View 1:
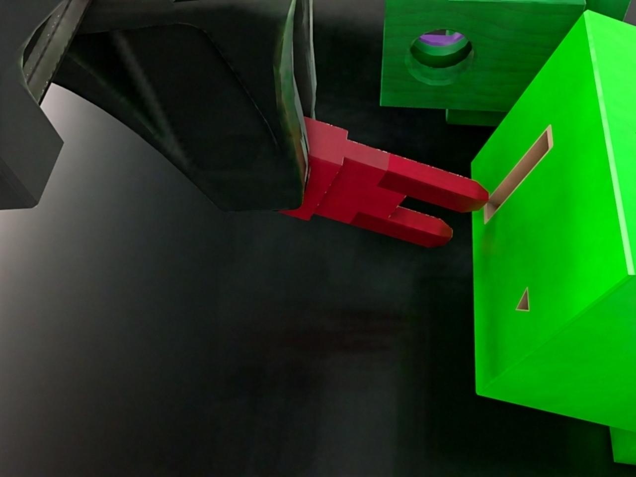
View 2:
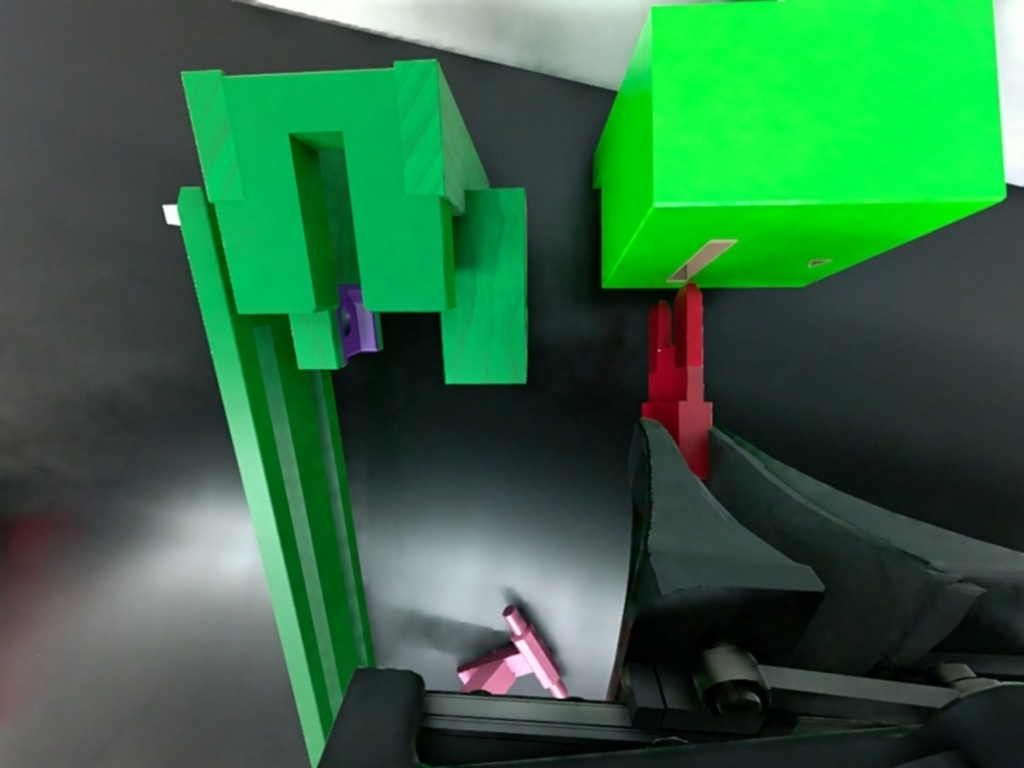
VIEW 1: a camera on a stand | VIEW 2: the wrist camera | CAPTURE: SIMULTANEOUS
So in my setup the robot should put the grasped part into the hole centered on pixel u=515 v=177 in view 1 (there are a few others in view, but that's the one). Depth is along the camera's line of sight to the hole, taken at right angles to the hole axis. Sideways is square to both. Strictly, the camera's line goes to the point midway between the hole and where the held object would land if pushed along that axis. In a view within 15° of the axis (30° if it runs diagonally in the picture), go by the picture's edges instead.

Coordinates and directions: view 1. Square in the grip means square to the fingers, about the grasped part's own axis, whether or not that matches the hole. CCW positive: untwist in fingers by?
+6°

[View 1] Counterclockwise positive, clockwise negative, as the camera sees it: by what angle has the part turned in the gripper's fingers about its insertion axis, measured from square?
-6°

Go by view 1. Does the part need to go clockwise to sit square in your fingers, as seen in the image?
No

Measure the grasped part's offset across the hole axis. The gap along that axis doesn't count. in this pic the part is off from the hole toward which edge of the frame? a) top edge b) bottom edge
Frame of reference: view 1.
b

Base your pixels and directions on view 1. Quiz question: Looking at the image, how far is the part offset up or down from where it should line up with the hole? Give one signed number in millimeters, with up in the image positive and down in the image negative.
-12.9 mm

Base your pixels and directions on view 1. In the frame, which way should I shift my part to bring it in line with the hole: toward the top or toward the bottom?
top

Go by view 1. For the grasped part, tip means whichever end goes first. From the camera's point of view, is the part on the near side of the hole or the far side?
The far side.

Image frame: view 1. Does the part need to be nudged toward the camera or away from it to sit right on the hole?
Toward it

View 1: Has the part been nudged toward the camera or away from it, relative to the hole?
Away from it

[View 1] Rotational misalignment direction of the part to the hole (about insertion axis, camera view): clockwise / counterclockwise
clockwise

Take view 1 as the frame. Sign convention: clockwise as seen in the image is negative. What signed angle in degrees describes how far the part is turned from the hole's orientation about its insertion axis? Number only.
-6
